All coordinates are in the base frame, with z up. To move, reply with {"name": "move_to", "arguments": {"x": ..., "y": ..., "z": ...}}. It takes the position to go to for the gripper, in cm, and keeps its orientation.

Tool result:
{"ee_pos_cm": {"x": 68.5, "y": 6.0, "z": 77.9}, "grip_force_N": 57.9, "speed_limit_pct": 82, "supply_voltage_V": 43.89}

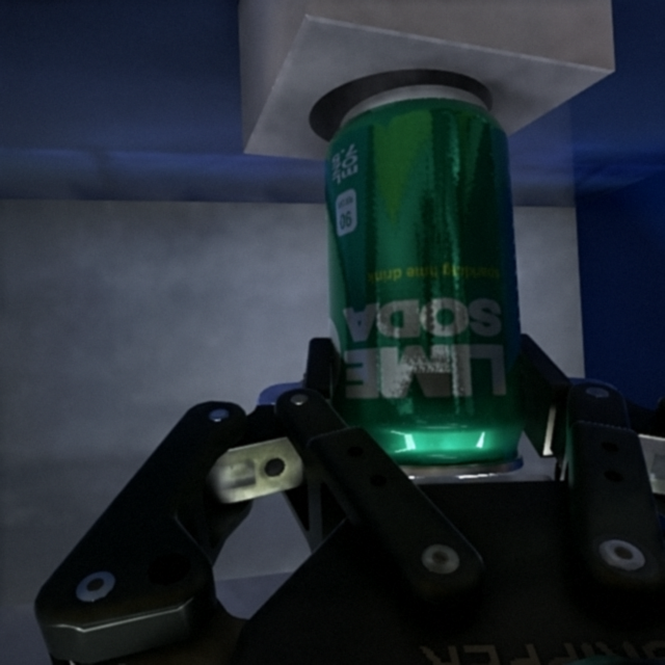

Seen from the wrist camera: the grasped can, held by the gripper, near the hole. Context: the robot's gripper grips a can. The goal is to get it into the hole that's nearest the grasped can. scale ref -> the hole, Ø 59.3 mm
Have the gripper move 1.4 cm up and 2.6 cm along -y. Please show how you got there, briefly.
Now at {"x": 68.5, "y": 6.0, "z": 77.9}
Move by {"x": 0.0, "y": -2.6, "z": 1.4}
x: 68.5 + 0.0 = 68.5
y: 6.0 - 2.6 = 3.4
z: 77.9 + 1.4 = 79.3
Answer: {"name": "move_to", "arguments": {"x": 68.5, "y": 3.4, "z": 79.3}}
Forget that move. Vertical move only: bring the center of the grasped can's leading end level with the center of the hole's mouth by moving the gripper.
{"name": "move_to", "arguments": {"x": 68.5, "y": 6.0, "z": 77.4}}
